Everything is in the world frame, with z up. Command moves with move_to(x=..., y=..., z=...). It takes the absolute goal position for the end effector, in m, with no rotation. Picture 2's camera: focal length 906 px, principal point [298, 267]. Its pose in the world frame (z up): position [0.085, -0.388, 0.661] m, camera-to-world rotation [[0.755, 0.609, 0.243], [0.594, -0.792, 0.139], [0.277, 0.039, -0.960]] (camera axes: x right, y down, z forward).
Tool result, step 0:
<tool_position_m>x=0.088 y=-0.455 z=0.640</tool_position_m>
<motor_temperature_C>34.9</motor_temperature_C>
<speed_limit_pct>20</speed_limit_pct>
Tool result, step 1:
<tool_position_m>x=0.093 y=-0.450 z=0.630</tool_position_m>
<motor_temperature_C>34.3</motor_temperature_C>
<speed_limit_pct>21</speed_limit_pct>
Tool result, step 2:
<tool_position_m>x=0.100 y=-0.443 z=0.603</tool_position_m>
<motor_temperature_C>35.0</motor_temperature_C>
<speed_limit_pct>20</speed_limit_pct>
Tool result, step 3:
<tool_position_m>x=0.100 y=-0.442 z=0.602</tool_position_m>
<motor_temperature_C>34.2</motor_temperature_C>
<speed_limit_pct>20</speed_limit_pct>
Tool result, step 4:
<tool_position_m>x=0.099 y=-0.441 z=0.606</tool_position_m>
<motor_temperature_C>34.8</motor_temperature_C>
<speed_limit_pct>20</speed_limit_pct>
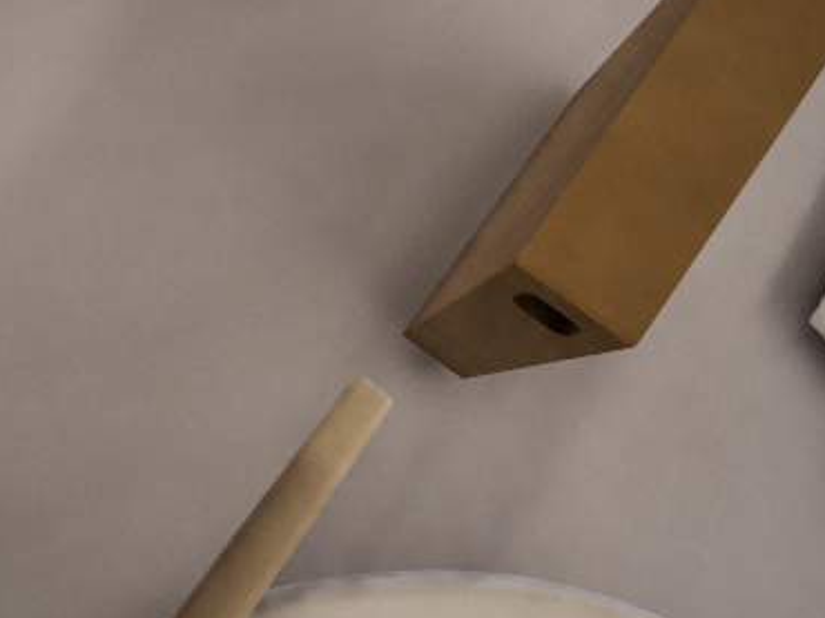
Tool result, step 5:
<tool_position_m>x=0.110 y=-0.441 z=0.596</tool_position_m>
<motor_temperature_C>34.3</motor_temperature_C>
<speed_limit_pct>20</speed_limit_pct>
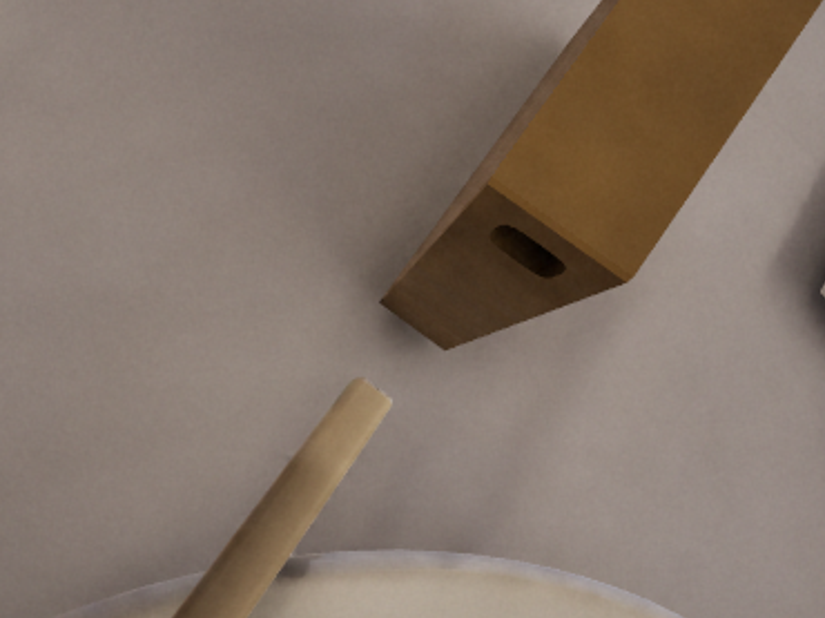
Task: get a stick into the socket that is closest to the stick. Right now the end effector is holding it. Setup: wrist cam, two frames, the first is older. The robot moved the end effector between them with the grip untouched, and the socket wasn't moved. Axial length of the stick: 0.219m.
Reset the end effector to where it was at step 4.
move_to(x=0.099, y=-0.441, z=0.606)
